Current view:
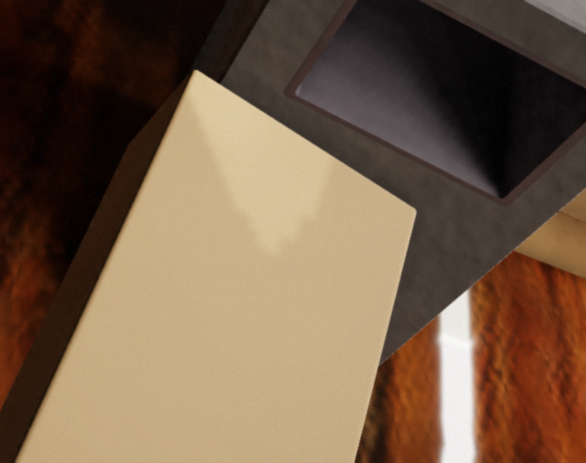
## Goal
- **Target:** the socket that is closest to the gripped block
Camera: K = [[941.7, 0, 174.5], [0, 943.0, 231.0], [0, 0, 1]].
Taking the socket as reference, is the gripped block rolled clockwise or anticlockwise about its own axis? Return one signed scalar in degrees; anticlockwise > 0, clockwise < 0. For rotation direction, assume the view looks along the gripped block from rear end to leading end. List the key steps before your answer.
Across its leading end, its midline runs from (159, 107) to (371, 238)
Matched to the socket, that would run from (153, 116) to (380, 232)
So it's rolled about 7° clockwise
=> -7
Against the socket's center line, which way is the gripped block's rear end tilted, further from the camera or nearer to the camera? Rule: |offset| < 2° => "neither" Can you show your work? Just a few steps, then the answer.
If it were straight, the gripped block would be seen about 44° from end-on
It's seen about 53° from end-on
Its rear end leans 53 - 44 = 9° further from the camera, so its leading end points nearer to the camera
=> Further
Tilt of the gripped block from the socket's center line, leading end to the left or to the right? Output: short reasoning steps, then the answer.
Leading end at (268, 175)
20 mm back along its center line: (202, 353)
If it were straight, that would be at (220, 339)
The difference has a component of 17.7 px to the left
At about 11.99 px/mm, that's 17.7 / 11.99 = 1.5 mm
Its rear end leans asin(1.5 / 20) = 4° that way, so its leading end points to the right
=> Right
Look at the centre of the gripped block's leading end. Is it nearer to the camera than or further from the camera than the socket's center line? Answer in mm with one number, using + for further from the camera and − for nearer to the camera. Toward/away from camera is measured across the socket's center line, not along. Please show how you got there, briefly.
Leading end at (268, 175), socket at (443, 97)
Gap along the axis ≈ 17.4 mm
Pushed straight in, it lands at (299, 66)
Its miss has a component of 6.3 px nearer to the camera
Scale that way ≈ 7.59 px/mm
Offset = 6.3 / 7.59 = 0.8 mm
=> -0.8
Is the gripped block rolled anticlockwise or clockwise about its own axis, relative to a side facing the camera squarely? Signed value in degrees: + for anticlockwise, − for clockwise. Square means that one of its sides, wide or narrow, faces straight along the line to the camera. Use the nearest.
-19
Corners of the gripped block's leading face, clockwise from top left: (194, 65), (419, 208), (328, 265), (128, 143)
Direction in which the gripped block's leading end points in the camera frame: [0.33, -0.78, 0.53]
